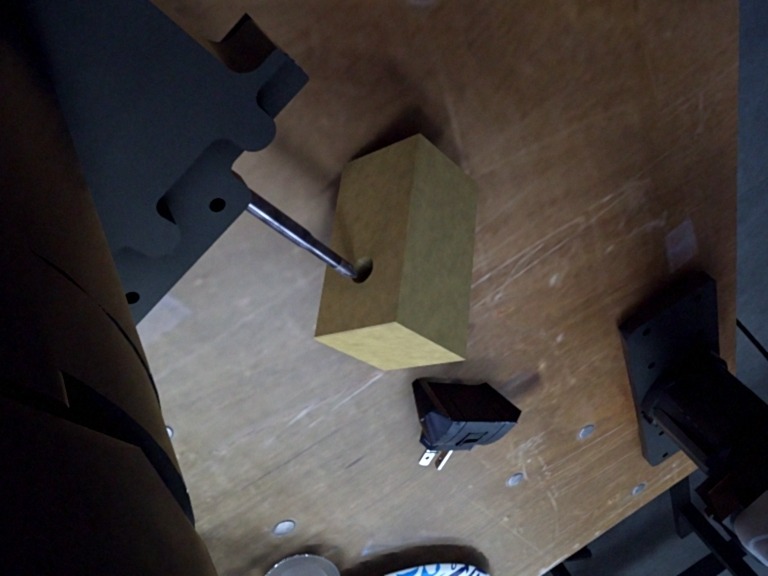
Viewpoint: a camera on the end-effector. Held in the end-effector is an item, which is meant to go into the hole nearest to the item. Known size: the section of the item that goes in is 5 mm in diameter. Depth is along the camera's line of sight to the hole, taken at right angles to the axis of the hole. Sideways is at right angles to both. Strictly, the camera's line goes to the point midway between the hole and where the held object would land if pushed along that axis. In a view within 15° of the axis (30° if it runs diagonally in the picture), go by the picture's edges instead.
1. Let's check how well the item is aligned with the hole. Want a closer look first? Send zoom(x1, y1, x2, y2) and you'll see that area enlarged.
zoom(270, 230, 390, 350)
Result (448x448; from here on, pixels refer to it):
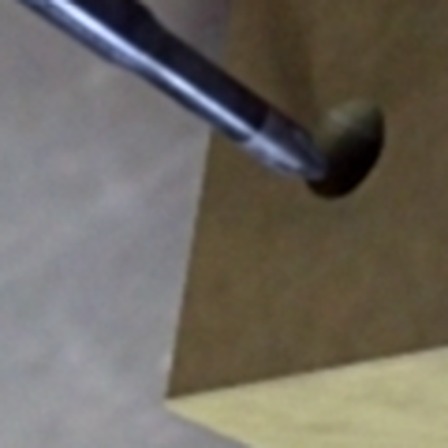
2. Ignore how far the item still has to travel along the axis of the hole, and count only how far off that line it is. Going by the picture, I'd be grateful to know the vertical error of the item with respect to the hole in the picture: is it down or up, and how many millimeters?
Down, 3.0 mm
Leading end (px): [321, 171]
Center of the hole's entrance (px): [344, 148]
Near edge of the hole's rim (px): [375, 166]
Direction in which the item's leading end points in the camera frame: [0.60, 0.43, 0.68]
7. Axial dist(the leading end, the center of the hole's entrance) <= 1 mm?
Yes
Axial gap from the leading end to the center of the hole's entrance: 0.8 mm
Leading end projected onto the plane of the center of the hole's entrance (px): [327, 175]
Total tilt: 4 degrees
